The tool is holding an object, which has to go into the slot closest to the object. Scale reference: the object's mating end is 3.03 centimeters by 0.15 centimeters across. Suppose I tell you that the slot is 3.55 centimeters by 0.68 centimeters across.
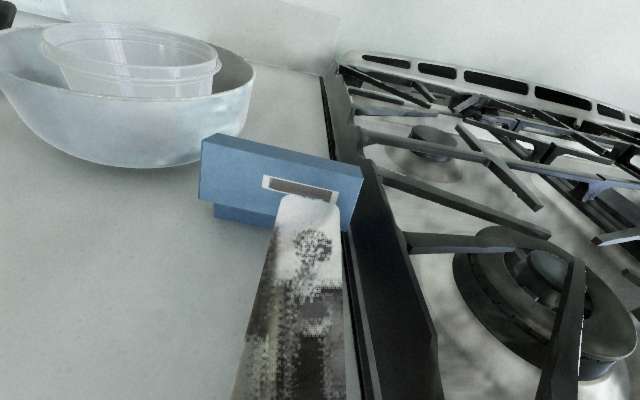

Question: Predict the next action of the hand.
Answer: Swing the object's tail end 14.6° nearer to the camera, pivoting on its leading end. Move the object 6.7 mm to the left. Then push it straight in.
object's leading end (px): (311, 198)
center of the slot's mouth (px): (300, 190)
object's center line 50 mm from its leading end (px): (302, 278)
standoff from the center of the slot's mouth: 9.6 mm
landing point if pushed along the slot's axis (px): (312, 191)
